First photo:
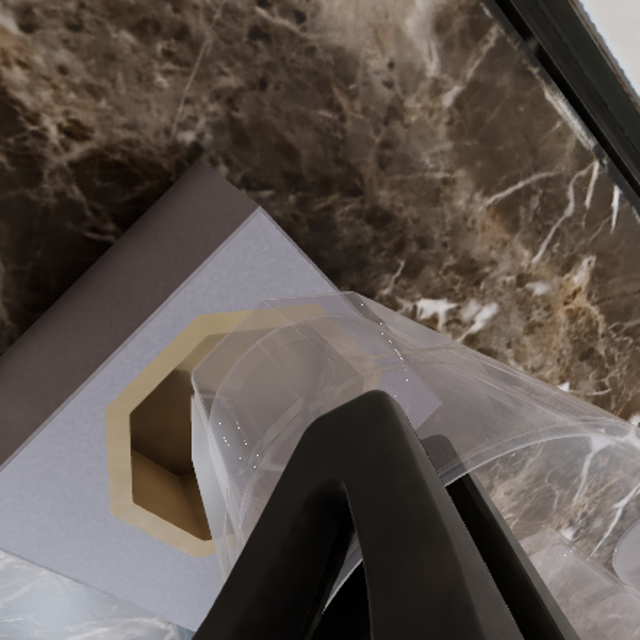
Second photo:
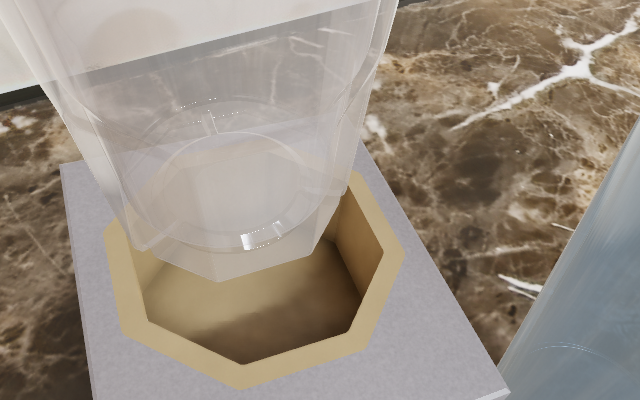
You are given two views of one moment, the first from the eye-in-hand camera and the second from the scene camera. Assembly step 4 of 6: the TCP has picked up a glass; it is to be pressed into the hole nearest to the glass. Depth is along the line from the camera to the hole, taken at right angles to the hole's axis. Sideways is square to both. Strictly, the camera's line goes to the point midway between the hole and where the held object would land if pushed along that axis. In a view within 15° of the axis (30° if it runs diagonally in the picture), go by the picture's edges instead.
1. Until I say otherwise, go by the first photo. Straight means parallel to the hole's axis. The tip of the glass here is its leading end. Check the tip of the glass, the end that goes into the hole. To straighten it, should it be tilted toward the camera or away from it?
Toward the camera
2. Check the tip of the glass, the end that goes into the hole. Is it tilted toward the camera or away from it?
Away from it
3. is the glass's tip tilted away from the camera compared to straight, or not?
yes
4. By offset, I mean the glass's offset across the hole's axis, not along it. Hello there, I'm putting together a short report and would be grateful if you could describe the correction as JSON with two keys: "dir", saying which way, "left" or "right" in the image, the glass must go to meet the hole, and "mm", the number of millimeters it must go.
{"dir": "left", "mm": 17.1}
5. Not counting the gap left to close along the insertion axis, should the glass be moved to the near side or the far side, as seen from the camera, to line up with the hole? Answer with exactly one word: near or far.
far
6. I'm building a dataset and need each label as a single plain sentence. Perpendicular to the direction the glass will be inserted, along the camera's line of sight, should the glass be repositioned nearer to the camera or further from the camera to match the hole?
It should be repositioned further from the camera.
